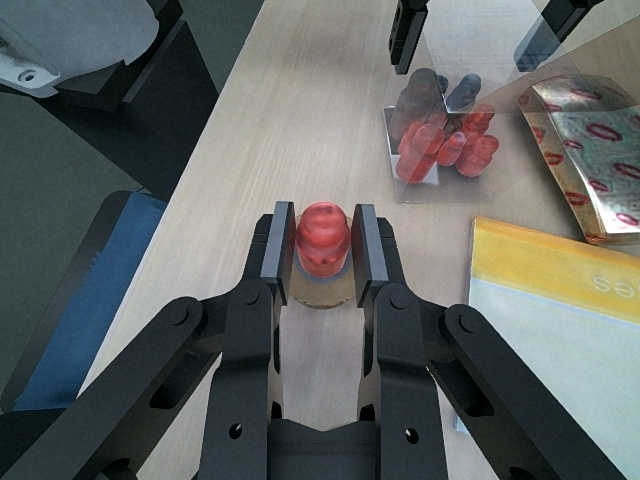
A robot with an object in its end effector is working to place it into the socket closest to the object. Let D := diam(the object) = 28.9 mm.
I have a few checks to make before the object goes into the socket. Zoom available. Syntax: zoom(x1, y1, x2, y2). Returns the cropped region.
zoom(280, 210, 380, 310)
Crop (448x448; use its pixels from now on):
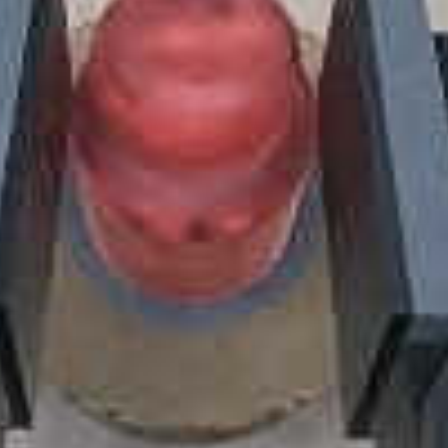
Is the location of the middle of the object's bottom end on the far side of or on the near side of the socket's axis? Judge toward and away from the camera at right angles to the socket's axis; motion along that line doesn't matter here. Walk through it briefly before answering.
Lower end at (189, 203), socket at (190, 197)
Gap along the axis ≈ 2.6 mm
Pushed straight in, it lands at (189, 208)
Its miss has a component of 11.3 px to the near side
Scale that way ≈ 6.73 px/mm
Offset = 11.3 / 6.73 = 1.7 mm
Answer: Near side
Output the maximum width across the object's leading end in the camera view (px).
206
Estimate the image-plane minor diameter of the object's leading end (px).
197
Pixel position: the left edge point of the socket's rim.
(82, 194)
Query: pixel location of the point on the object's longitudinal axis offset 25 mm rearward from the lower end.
(192, 142)
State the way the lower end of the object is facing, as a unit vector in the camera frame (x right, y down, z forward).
[0.00, 0.35, 0.94]
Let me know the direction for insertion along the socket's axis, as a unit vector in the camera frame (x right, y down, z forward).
[0.00, 0.35, 0.94]
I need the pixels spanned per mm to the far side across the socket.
6.7
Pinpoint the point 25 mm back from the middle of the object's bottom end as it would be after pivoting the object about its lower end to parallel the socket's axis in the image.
(191, 143)
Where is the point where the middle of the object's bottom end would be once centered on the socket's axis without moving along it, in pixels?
(190, 192)
